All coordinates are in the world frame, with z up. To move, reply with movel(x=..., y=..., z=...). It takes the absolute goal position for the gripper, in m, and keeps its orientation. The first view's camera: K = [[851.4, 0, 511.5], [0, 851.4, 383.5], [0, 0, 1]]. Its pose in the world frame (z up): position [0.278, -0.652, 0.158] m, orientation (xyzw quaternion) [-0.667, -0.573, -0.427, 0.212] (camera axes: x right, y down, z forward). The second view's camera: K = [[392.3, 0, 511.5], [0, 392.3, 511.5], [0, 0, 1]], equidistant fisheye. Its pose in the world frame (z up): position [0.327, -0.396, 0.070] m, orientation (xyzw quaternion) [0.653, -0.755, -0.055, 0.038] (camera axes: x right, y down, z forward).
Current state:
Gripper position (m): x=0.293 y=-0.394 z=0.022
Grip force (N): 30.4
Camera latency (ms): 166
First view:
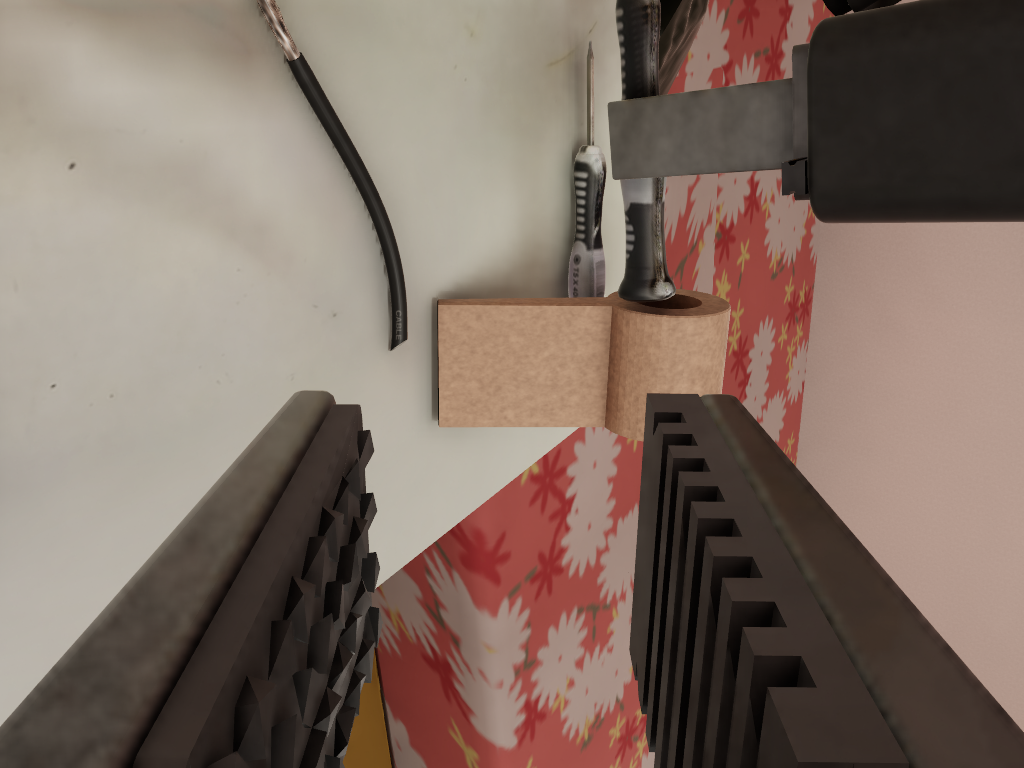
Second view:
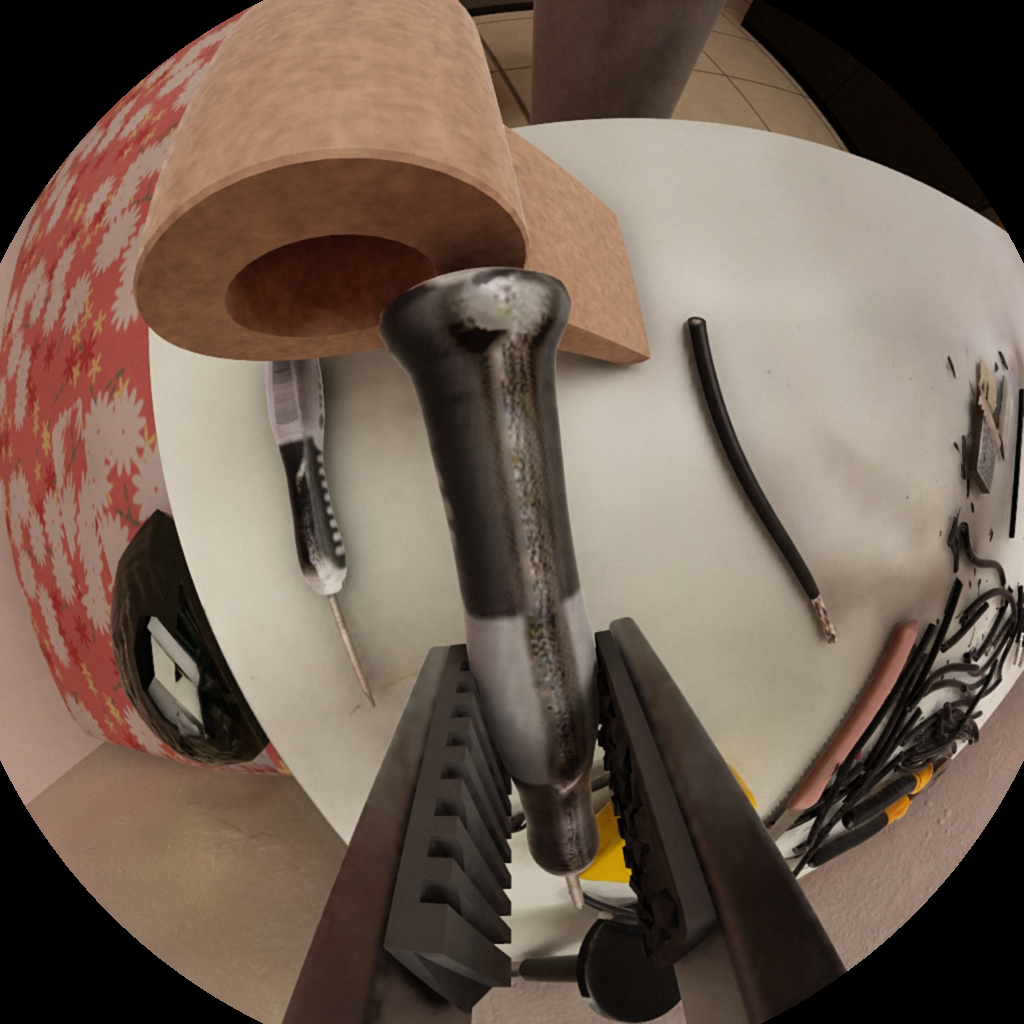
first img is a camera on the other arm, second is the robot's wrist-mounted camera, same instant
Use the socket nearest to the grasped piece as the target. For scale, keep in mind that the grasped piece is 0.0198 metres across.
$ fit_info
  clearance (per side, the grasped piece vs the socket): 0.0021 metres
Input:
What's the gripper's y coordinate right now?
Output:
-0.394 m

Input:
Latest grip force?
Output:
30.4 N

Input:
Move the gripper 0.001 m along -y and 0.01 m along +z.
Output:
movel(x=0.293, y=-0.395, z=0.032)
